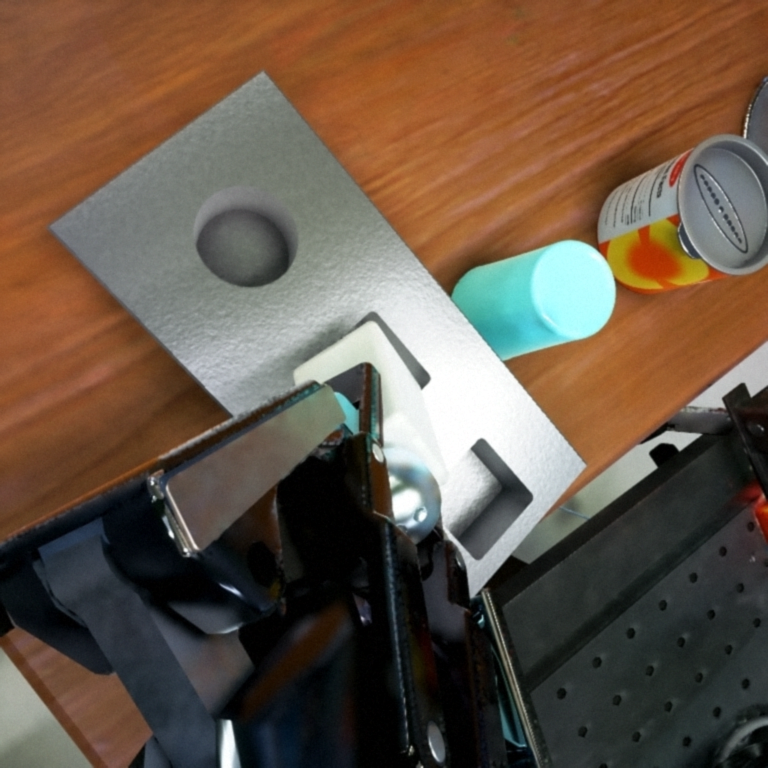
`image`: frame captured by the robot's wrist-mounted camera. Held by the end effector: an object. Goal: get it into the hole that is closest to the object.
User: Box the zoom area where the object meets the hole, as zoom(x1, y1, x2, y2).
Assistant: zoom(150, 170, 540, 560)
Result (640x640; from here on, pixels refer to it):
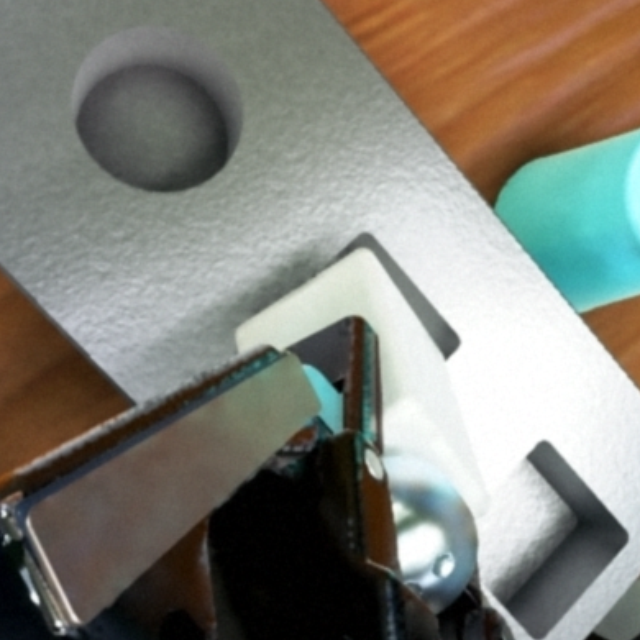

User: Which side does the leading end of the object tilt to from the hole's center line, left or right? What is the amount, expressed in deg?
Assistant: Right, 6°

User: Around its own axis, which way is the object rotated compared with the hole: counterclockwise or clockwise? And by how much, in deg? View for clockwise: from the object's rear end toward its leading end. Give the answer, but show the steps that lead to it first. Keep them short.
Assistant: Across its leading end, its midline runs from (276, 385) to (407, 302)
Matched to the hole, that would run from (280, 389) to (404, 298)
So it's rolled about 4° clockwise
Answer: Clockwise, 4°

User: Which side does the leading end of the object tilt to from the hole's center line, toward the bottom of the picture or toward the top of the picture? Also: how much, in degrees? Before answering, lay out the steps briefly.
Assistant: Leading end at (341, 344)
50 mm back along its center line: (377, 475)
If it were straight, that would be at (415, 337)
The difference has a component of 139.3 px toward the bottom of the picture
At about 5.84 px/mm, that's 139.3 / 5.84 = 23.9 mm
Its rear end leans asin(23.9 / 50) = 29° that way, so its leading end points toward the top of the picture
Answer: Up, 29°

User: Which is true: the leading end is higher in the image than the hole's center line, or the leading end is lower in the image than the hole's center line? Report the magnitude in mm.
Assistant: Lower, 1.9 mm

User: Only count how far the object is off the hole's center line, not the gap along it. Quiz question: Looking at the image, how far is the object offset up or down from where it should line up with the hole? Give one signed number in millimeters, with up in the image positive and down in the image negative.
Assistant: -1.9 mm

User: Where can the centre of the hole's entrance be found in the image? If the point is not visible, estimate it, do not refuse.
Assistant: (362, 337)

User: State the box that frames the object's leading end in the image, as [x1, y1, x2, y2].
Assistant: [230, 241, 445, 437]

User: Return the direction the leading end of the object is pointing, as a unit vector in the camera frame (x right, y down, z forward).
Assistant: [-0.17, -0.46, 0.87]

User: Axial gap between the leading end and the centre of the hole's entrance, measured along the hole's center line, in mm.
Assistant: 10.9 mm

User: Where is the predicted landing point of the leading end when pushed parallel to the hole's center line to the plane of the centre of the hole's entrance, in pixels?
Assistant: (329, 345)
